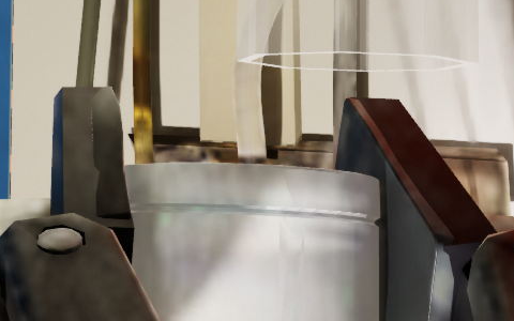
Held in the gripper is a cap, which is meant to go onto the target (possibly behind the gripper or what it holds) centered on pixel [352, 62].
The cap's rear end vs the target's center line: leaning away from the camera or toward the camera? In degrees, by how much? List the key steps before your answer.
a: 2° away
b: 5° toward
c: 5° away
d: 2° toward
If it were straight, the cap would be seen about 90° from end-on
It's seen about 85° from end-on
Its rear end leans 90 - 85 = 5° toward the camera, so its leading end points away from the camera
=> b
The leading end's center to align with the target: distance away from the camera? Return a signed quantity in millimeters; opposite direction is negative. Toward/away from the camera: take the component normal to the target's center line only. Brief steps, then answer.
Leading end at (241, 175), target at (352, 62)
Gap along the axis ≈ 13.2 mm
Pushed straight on, it lands at (242, 62)
Its miss has a component of 1.8 px away from the camera
Scale that way ≈ 0.71 px/mm
Offset = 1.8 / 0.71 = 2.5 mm
=> -2.5
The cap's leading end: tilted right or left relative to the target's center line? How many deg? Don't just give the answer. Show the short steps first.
Leading end at (241, 175)
10 mm back along its center line: (240, 262)
If it were straight, that would be at (240, 262)
The difference has a component of 0.8 px right
At about 8.84 px/mm, that's 0.8 / 8.84 = 0.1 mm
Its rear end leans asin(0.1 / 10) = 1° that way, so its leading end points left
=> left, 1°
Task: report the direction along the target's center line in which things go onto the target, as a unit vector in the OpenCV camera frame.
[0.04, -0.99, 0.14]
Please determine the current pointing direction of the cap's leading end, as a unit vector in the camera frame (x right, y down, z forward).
[0.05, -0.97, 0.22]
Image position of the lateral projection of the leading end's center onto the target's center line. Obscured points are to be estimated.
(352, 179)
